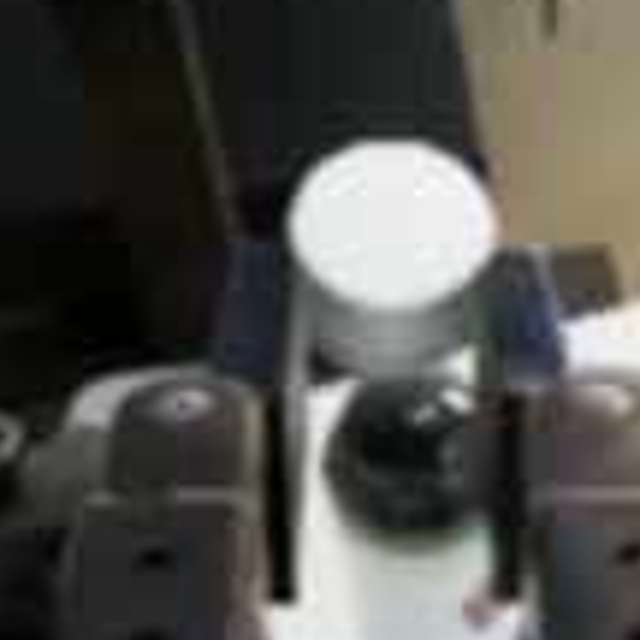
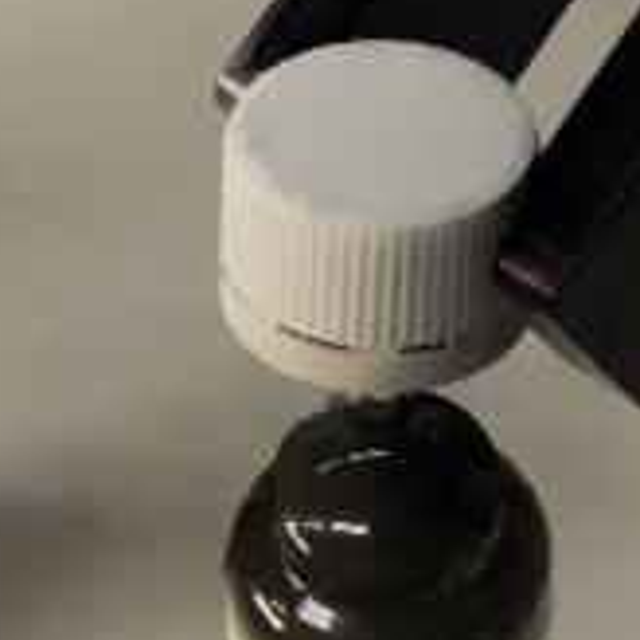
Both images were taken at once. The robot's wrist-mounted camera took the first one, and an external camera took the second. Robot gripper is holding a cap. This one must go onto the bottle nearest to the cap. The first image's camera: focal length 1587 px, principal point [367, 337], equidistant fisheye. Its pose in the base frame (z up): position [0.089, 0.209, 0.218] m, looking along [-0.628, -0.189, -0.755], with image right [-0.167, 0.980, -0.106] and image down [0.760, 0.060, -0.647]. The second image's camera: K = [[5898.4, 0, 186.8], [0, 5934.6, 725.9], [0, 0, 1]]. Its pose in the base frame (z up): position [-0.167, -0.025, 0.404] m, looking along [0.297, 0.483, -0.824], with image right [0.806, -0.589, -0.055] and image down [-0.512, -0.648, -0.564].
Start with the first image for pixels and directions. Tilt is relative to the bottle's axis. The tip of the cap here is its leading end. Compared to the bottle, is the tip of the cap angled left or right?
Left.
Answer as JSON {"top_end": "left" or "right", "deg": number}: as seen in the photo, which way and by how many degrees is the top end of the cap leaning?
{"top_end": "right", "deg": 5}
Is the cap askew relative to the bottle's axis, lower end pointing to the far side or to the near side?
far side
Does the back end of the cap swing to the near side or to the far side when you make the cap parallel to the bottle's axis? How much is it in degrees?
far side, 12°
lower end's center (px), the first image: [389, 291]
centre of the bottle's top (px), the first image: [409, 411]
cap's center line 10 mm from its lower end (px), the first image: [391, 241]
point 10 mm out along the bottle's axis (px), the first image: [401, 357]
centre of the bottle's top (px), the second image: [385, 475]
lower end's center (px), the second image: [378, 294]
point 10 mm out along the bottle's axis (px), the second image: [381, 388]
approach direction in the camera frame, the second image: [0.05, 0.56, 0.82]
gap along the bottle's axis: 20.9 mm
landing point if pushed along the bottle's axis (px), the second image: [386, 480]
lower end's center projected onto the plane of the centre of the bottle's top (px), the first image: [406, 410]
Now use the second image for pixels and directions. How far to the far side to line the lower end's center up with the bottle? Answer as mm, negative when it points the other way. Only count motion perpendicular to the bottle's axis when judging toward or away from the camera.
0.4
